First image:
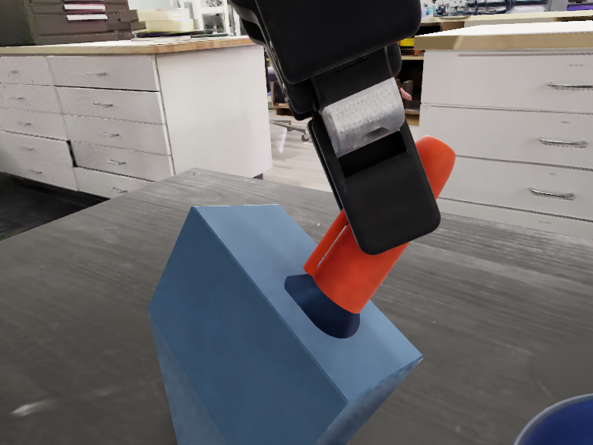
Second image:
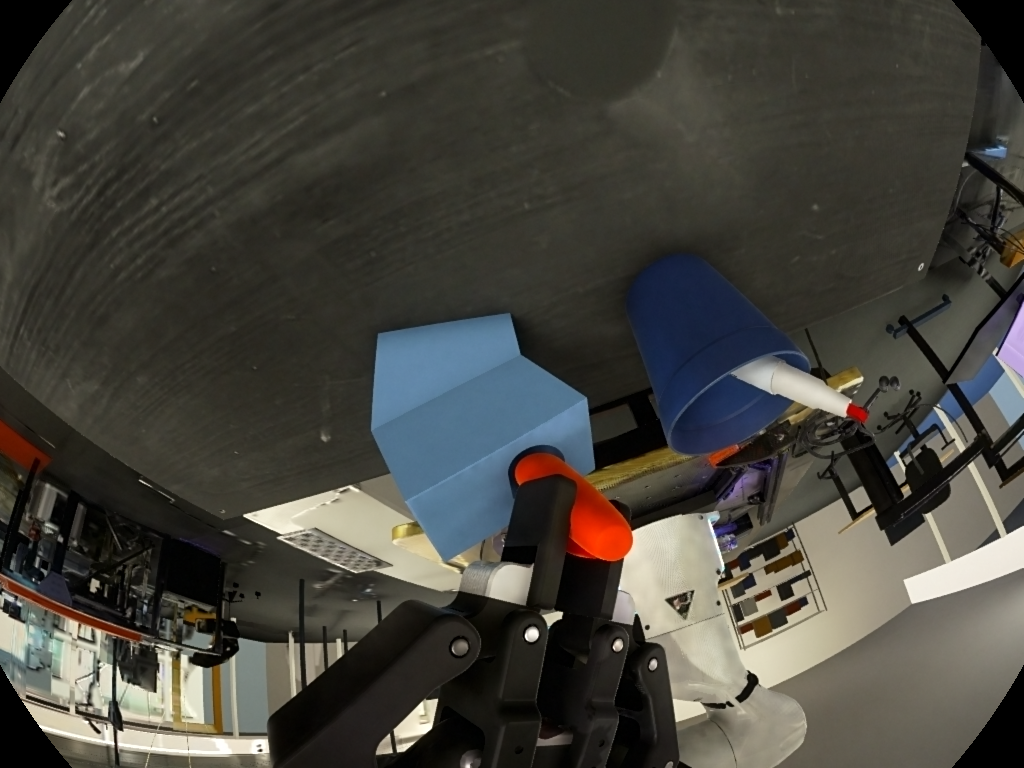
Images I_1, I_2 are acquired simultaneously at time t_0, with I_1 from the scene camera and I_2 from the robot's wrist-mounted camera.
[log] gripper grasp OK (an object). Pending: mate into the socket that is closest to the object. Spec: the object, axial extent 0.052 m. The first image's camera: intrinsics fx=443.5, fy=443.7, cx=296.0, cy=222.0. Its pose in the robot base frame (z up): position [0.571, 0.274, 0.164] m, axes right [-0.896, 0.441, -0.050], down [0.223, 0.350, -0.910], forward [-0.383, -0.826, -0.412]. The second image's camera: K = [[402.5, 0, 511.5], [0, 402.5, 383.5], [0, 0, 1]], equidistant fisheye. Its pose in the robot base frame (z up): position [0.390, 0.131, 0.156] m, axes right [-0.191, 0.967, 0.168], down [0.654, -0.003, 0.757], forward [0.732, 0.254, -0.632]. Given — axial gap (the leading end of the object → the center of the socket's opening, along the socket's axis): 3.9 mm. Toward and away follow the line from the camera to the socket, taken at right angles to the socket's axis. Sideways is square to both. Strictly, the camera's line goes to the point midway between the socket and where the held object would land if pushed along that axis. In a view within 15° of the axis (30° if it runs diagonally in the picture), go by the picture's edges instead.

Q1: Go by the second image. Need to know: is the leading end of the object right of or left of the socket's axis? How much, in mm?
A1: 0 mm
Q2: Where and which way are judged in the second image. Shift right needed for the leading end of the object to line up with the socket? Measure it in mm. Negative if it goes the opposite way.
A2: 0
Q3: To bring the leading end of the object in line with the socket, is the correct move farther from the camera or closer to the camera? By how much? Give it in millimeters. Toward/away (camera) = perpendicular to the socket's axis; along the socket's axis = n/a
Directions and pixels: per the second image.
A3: 0 mm
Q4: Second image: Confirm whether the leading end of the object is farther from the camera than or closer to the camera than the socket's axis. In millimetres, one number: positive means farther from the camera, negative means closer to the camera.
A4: 0
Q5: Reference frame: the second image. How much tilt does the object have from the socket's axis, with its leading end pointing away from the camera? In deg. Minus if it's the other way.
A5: 19
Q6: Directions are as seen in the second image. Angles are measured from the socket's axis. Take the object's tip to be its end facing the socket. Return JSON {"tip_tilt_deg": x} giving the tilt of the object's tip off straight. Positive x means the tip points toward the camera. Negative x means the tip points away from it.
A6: {"tip_tilt_deg": -19}
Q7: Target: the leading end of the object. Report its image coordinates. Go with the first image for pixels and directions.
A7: (333, 291)
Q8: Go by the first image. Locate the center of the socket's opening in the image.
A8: (327, 301)
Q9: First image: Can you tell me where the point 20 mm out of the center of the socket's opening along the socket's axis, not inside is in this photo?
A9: (361, 251)
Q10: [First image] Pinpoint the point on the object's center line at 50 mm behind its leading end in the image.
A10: (436, 147)
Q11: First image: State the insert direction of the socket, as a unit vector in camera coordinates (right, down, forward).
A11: [-0.45, 0.78, 0.45]
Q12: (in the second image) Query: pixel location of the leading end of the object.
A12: (541, 476)
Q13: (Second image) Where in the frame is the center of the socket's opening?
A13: (536, 470)
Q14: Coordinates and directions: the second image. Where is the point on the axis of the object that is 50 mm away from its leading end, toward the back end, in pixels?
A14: (613, 544)
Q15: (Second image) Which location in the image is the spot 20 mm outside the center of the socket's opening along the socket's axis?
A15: (568, 501)
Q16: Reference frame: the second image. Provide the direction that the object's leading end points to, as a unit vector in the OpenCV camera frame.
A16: [-0.32, -0.17, 0.93]
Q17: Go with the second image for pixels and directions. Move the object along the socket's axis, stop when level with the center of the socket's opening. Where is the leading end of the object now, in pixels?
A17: (535, 470)
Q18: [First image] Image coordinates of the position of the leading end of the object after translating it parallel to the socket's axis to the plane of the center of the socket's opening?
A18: (326, 300)
